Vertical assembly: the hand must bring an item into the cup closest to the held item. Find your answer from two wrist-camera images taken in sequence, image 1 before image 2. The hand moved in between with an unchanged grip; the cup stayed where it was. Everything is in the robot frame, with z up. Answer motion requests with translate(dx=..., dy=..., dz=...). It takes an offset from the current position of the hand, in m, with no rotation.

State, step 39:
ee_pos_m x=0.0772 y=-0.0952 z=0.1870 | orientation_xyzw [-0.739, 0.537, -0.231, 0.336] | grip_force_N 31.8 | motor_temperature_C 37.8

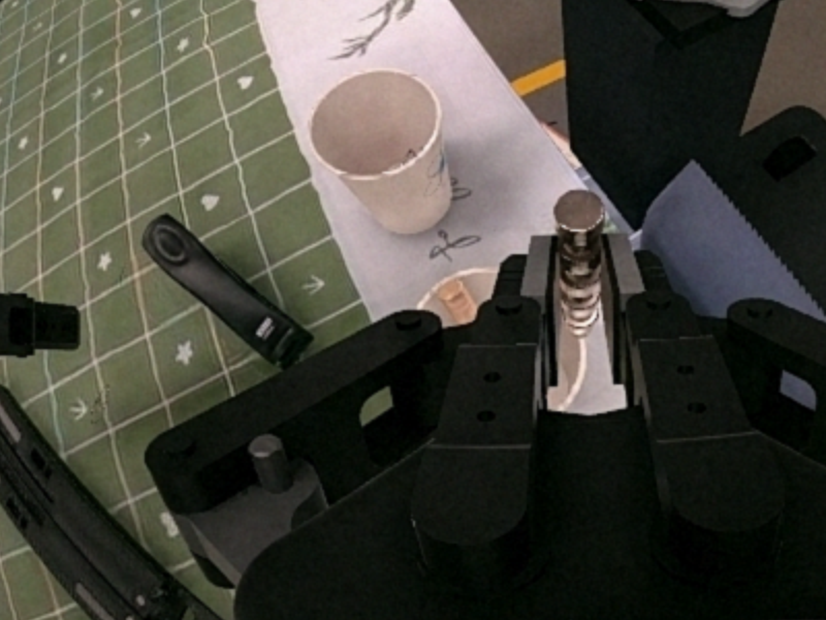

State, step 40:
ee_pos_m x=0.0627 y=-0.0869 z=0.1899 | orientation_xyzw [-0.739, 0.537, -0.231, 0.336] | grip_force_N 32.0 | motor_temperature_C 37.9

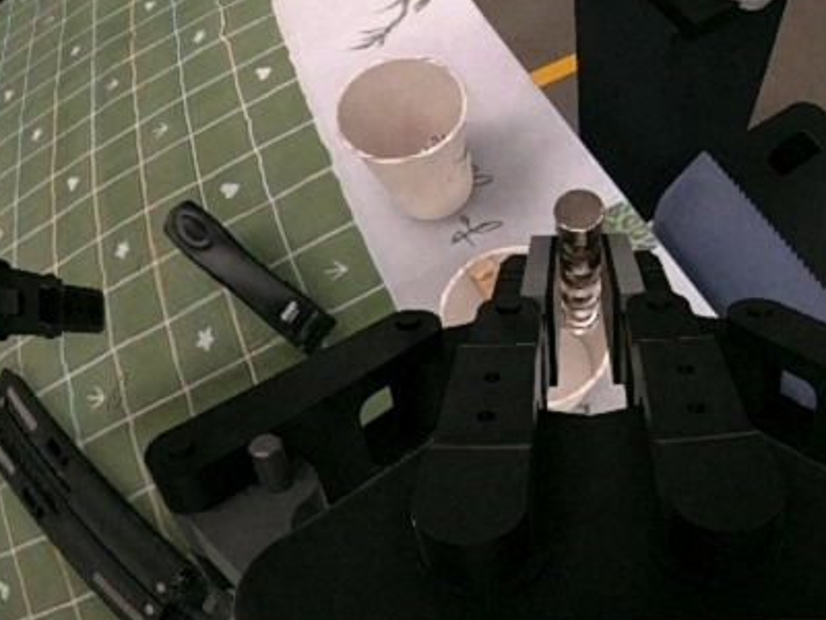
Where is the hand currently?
x=0.0627 y=-0.0869 z=0.1899

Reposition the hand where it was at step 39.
translate(dx=0.0145, dy=-0.0083, dz=-0.0029)

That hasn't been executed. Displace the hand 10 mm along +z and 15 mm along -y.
translate(dx=0.0000, dy=-0.0150, dz=0.0100)
